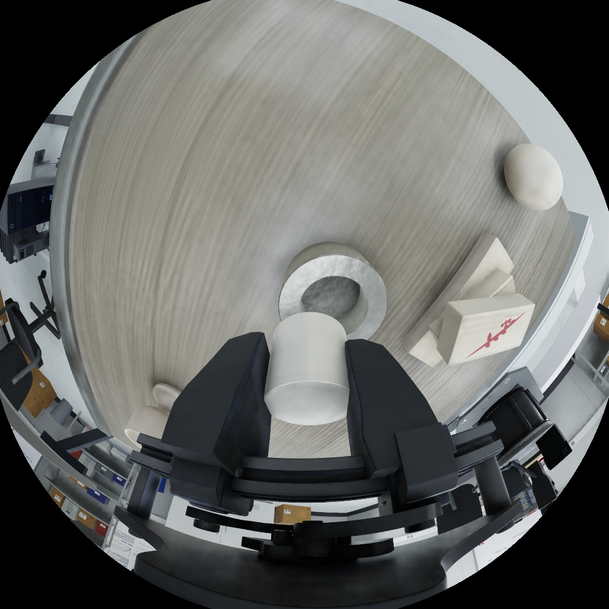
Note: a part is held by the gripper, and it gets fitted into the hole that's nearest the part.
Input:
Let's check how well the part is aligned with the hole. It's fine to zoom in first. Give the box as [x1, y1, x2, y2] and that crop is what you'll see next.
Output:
[210, 280, 420, 490]
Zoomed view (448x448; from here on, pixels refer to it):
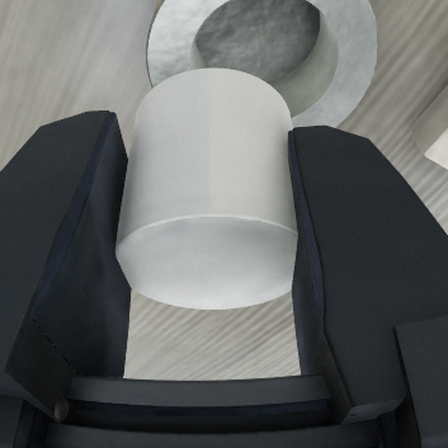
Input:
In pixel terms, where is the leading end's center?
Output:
[213, 128]
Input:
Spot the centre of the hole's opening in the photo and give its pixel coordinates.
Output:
[265, 62]
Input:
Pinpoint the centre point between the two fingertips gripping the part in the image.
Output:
[213, 176]
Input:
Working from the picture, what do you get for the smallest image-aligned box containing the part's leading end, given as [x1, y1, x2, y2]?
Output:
[135, 67, 290, 177]
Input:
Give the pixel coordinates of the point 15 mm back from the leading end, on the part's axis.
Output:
[213, 192]
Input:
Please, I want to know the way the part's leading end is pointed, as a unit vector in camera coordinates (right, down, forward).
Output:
[0.01, -0.58, 0.81]
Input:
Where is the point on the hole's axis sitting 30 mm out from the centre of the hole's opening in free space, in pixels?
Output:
[285, 156]
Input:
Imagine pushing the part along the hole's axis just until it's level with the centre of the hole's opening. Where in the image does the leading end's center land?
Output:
[212, 93]
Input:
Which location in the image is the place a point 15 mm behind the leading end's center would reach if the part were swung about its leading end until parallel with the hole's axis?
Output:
[213, 183]
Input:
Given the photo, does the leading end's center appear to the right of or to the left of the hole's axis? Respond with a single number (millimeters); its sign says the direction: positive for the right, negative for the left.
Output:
-11
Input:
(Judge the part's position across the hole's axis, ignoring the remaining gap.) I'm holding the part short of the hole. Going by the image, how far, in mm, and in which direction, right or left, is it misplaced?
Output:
11 mm, left
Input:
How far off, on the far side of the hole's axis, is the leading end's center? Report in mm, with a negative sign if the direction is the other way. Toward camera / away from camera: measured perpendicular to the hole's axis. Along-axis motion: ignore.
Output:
6
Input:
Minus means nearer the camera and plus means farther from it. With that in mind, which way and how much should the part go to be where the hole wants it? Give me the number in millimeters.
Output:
-6 mm
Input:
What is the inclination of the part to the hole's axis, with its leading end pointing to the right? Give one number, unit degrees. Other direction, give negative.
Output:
1
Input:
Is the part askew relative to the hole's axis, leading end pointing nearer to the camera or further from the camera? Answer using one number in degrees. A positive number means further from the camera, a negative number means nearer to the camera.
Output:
-9
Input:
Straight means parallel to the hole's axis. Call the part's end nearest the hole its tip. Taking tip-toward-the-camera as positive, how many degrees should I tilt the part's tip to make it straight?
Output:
-9 degrees
